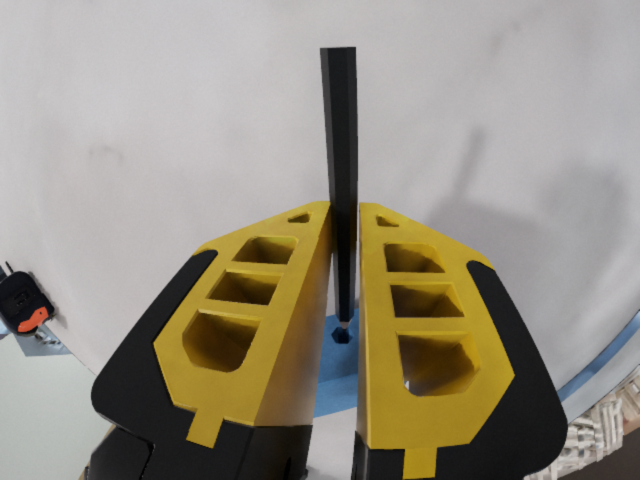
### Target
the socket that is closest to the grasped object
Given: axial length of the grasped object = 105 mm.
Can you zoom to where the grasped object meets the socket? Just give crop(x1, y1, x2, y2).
crop(300, 260, 400, 360)
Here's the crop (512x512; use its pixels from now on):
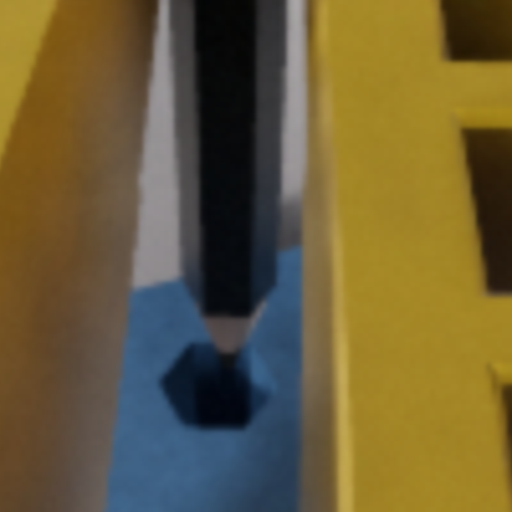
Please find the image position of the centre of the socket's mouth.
(217, 384)
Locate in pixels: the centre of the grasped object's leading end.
(228, 364)
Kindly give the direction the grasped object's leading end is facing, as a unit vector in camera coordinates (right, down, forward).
[0.07, 0.75, 0.66]
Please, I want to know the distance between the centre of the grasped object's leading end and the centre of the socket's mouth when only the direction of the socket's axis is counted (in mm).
2.4 mm
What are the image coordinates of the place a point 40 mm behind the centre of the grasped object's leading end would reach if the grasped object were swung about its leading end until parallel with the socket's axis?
(219, 28)
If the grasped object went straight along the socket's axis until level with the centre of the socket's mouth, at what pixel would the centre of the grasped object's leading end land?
(229, 379)
